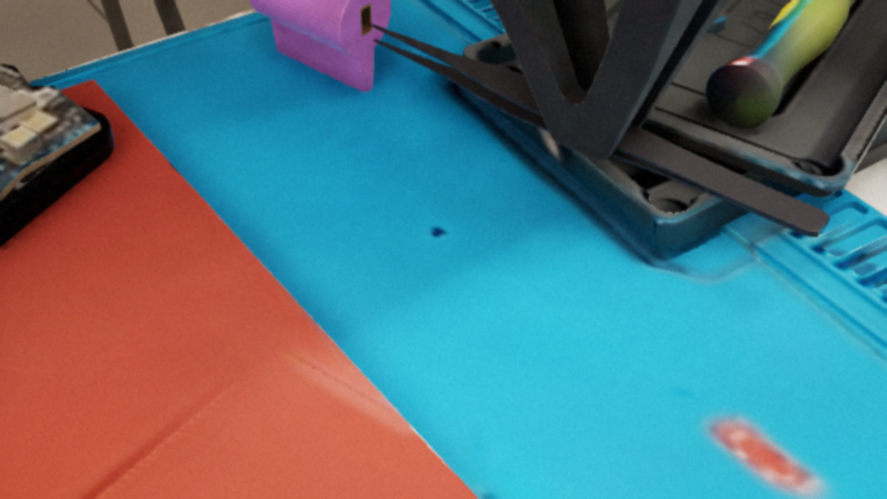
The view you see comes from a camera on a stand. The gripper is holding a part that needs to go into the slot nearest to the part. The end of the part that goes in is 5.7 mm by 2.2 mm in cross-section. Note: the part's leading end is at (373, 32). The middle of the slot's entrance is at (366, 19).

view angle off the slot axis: 53 degrees
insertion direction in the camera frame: [-0.78, -0.42, 0.47]
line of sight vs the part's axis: 53 degrees
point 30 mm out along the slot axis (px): (456, 59)
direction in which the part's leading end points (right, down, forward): [-0.77, -0.41, 0.49]
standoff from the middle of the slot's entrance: 2.5 mm
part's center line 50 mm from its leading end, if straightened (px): (529, 101)
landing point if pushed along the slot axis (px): (365, 29)
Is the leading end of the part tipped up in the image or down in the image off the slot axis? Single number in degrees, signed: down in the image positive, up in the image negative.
1
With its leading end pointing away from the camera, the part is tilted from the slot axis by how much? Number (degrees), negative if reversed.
1
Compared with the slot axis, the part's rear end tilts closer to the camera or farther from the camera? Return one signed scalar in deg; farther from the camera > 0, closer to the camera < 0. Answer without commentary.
-1
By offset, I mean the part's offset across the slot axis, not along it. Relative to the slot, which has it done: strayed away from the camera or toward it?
away
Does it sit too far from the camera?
Yes.
